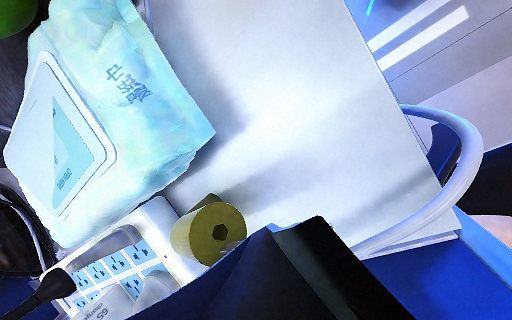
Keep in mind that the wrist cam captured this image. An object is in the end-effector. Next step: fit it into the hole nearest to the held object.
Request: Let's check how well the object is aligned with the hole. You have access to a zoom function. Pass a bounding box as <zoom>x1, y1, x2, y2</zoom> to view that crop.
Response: <zoom>160, 200, 260, 300</zoom>
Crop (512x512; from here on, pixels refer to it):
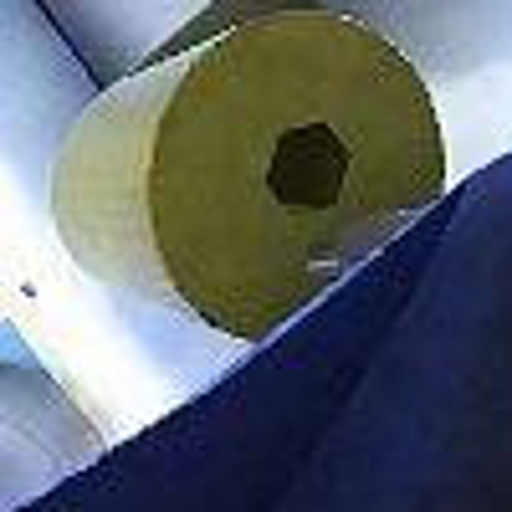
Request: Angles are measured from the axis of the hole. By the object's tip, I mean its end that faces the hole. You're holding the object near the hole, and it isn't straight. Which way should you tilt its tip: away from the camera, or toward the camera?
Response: away
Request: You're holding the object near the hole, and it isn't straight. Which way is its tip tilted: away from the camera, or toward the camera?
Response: toward
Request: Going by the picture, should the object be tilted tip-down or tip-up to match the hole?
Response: tip-up
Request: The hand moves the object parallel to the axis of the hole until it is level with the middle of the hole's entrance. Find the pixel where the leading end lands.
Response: (304, 259)
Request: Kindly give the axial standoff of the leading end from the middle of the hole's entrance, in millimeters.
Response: 2.8 mm
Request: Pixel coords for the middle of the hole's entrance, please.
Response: (308, 168)
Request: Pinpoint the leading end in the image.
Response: (316, 260)
